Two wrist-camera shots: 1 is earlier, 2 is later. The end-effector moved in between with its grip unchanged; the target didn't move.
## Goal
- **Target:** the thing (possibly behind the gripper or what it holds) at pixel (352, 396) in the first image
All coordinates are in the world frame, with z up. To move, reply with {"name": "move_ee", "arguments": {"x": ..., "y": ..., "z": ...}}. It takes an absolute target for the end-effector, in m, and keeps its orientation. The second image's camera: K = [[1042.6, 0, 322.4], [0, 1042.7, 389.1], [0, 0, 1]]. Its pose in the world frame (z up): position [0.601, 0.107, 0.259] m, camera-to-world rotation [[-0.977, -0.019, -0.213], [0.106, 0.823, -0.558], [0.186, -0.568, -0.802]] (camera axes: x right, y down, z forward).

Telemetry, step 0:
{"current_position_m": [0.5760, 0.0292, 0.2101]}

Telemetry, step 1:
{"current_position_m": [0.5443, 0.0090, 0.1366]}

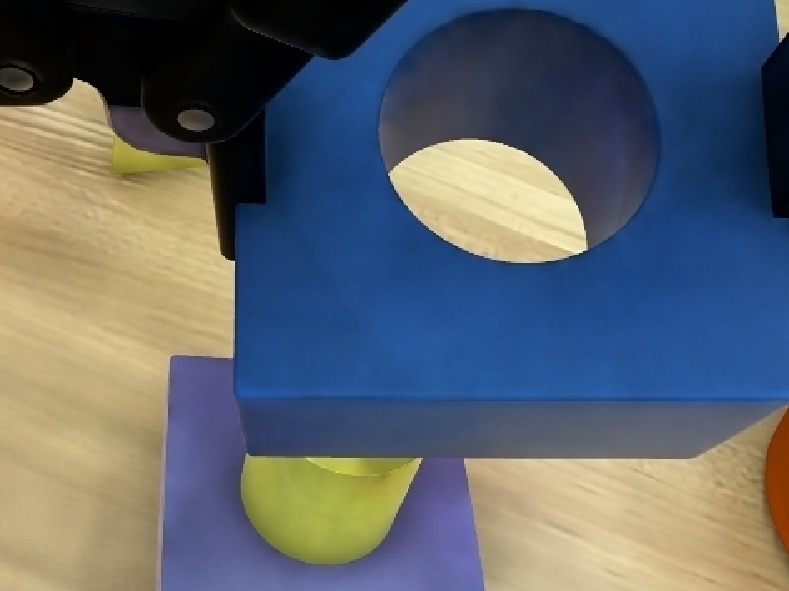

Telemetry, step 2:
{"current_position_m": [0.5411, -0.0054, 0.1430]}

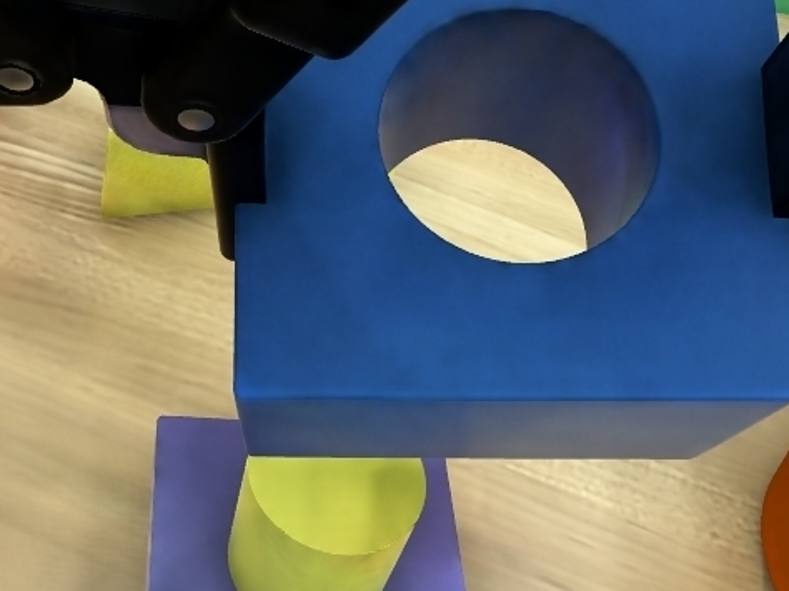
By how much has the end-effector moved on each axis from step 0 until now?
[-0.0349, -0.0346, -0.0671]
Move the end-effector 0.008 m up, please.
{"name": "move_ee", "arguments": {"x": 0.5411, "y": -0.0054, "z": 0.1510}}
